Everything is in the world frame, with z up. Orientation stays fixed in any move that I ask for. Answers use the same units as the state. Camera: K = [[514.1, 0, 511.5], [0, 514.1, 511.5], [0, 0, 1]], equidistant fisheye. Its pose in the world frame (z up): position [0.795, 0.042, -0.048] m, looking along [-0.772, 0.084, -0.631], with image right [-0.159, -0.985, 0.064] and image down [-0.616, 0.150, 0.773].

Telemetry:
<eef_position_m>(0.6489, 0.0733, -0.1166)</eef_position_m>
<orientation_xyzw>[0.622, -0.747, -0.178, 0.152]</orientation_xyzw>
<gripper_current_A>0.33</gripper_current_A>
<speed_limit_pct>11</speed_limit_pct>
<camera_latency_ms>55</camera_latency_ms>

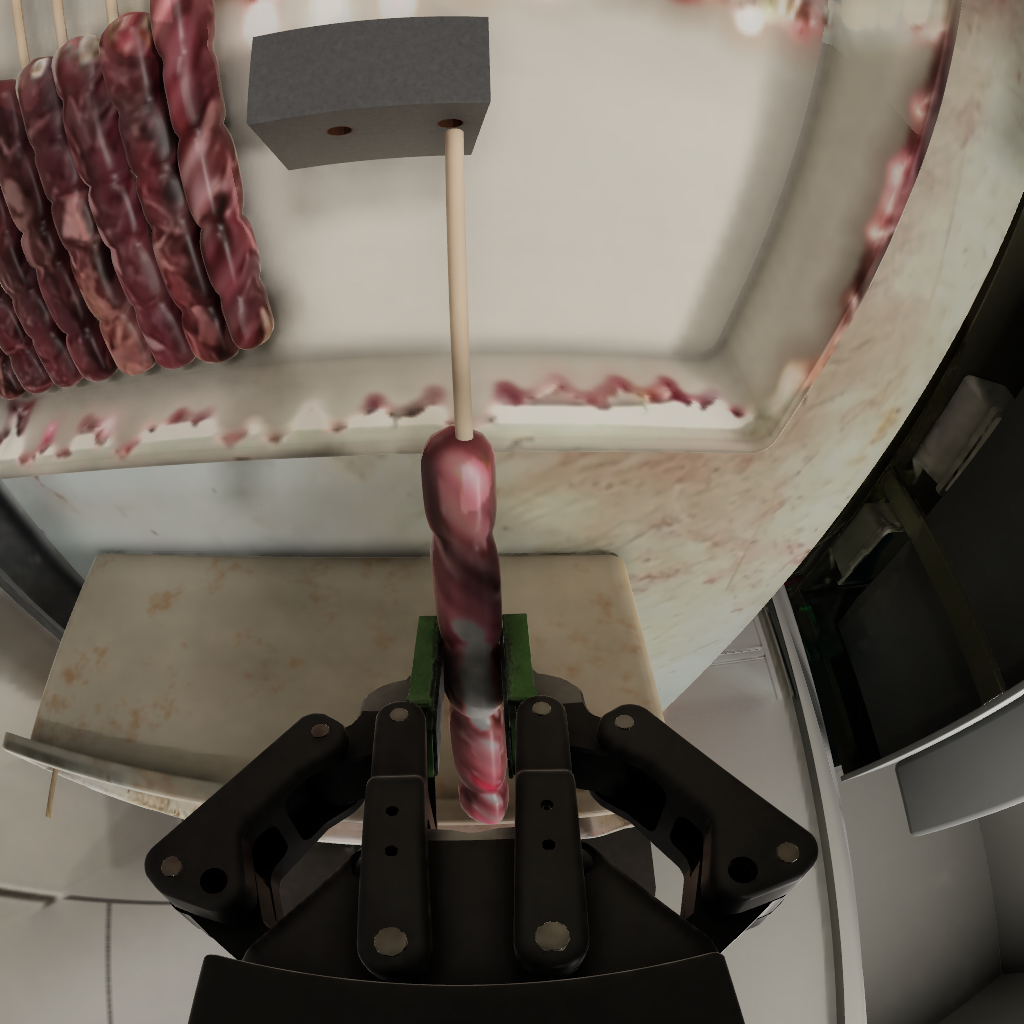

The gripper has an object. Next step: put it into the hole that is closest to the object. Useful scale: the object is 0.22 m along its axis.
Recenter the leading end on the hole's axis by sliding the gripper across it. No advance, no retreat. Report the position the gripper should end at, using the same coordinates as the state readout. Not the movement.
(0.6480, 0.0743, -0.1184)
